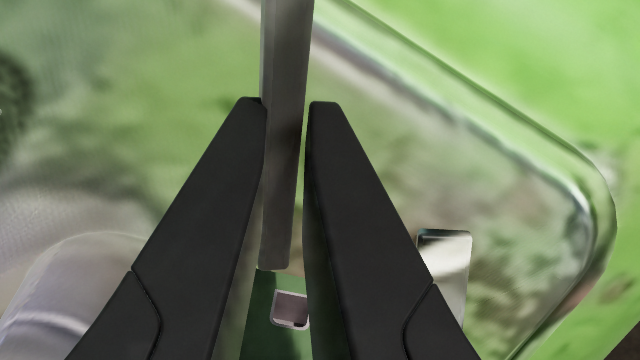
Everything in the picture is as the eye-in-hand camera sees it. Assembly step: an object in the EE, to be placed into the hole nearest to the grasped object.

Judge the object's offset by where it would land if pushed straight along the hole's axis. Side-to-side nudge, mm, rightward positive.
5.5 mm

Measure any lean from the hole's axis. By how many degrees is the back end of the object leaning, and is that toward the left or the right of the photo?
3°, toward the left.

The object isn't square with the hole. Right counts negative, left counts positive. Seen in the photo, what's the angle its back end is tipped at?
3°

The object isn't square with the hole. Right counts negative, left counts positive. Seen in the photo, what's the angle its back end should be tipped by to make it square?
-3°

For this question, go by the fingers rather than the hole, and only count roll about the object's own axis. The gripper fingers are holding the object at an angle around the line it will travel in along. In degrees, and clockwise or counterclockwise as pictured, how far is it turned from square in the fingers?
7 degrees, counterclockwise

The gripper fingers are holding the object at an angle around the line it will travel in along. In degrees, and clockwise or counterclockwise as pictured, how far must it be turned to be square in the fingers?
7 degrees, clockwise

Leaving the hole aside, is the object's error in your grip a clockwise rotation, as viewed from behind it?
No

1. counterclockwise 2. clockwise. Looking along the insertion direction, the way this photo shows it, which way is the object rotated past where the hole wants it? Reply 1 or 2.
1

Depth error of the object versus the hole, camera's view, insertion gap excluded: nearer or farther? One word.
farther

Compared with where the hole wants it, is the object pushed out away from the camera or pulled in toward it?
Pushed out

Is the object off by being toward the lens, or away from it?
Away from the lens, 5.2 mm.
